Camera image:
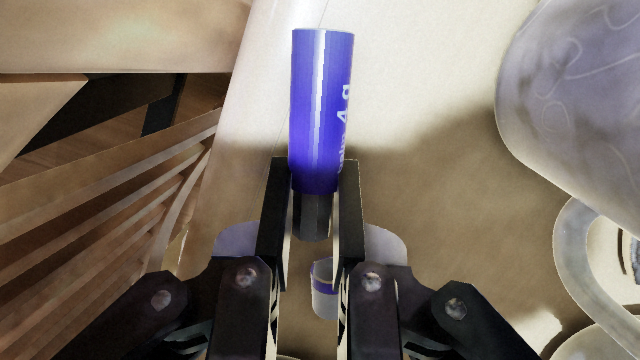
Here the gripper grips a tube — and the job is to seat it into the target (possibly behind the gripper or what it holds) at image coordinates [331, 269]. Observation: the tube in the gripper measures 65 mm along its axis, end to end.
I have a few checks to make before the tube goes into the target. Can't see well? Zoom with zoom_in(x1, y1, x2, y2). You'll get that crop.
zoom_in(120, 50, 430, 360)
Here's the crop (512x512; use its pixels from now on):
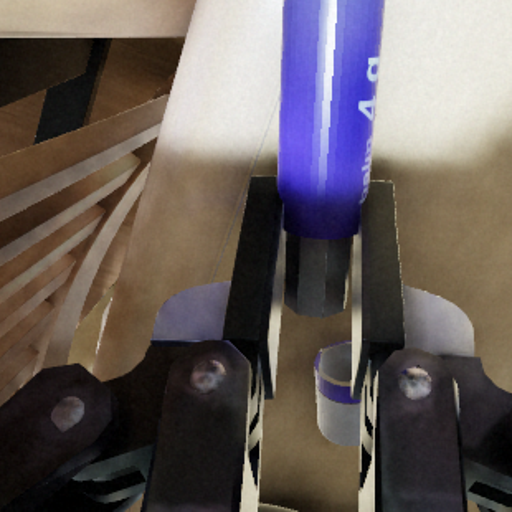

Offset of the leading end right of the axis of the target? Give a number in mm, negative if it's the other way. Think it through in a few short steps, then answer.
Leading end at (315, 301), target at (349, 362)
Gap along the axis ≈ 27.2 mm
Pushed straight in, it lands at (319, 400)
Its miss has a component of 30.7 px left
Scale that way ≈ 4.09 px/mm
Offset = 30.7 / 4.09 = 7.5 mm
=> -7.5

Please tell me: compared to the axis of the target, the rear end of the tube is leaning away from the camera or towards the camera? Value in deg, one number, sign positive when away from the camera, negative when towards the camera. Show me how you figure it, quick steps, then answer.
If it were straight, the tube would be seen about 57° from end-on
It's seen about 61° from end-on
Its rear end leans 61 - 57 = 4° away from the camera, so its leading end points towards the camera
=> 4

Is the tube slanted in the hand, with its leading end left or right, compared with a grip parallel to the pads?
left

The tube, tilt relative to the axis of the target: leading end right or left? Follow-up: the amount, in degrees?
5° left

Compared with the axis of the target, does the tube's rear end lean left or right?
right

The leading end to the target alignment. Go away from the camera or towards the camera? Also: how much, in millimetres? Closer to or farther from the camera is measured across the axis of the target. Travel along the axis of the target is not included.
13.5 mm away

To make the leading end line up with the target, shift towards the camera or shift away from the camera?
away
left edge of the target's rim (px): (319, 363)
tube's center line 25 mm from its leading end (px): (323, 189)
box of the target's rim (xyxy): [320, 344, 379, 382]
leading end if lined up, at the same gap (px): (348, 269)
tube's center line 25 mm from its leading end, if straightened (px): (311, 192)
